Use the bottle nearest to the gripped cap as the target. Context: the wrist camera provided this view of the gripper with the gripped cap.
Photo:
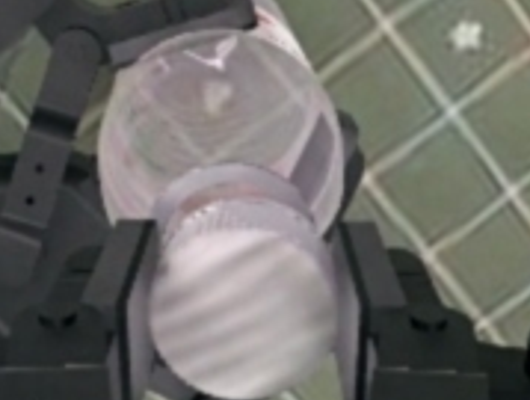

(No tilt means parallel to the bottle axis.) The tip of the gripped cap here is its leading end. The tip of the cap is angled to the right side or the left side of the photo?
It is angled to the right side.
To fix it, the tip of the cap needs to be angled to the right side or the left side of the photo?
It needs to be angled to the left side.
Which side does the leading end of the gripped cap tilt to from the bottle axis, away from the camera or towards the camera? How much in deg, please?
away, 6 degrees
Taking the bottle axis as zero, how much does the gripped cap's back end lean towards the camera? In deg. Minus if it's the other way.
+6
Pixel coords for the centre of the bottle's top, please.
(230, 246)
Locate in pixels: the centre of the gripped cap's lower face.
(245, 282)
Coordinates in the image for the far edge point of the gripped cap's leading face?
(255, 361)
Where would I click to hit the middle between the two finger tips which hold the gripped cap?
(245, 286)
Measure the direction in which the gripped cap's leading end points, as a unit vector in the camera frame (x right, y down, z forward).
[0.01, -0.19, 0.98]
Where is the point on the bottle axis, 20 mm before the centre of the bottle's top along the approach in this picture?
(236, 294)
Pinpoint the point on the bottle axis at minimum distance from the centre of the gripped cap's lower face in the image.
(234, 281)
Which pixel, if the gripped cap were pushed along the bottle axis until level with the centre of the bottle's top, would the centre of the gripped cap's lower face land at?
(240, 247)
